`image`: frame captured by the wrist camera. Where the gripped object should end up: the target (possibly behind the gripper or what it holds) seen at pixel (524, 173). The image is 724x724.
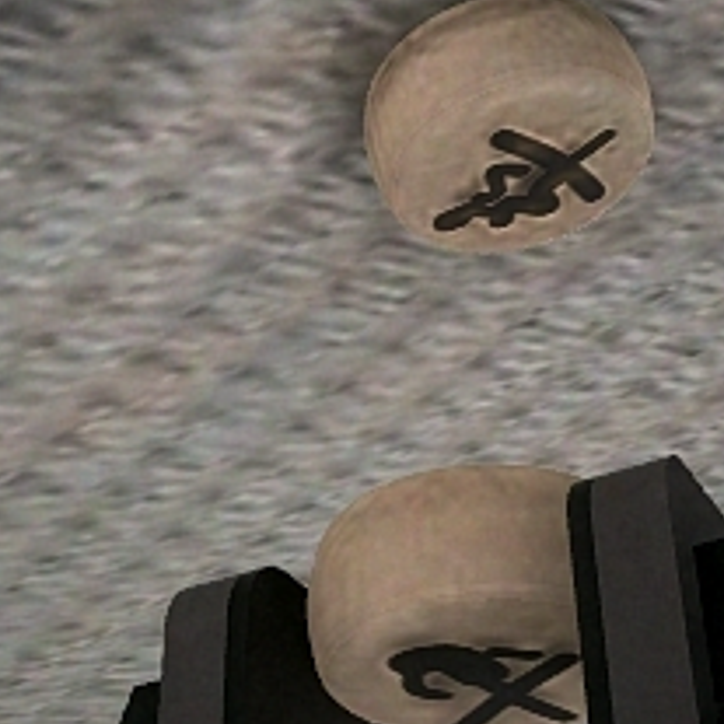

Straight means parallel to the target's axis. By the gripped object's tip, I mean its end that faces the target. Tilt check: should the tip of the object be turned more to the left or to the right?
left
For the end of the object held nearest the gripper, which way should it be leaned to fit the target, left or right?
right
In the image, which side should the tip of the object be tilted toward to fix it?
Left
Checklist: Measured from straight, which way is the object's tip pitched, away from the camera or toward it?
The tip is pitched 3° away from the camera.
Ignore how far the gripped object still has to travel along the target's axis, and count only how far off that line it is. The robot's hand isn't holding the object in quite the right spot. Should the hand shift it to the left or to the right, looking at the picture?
It should shift it to the right.
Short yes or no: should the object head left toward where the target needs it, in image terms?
No
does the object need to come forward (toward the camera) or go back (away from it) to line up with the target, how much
back, 6 mm
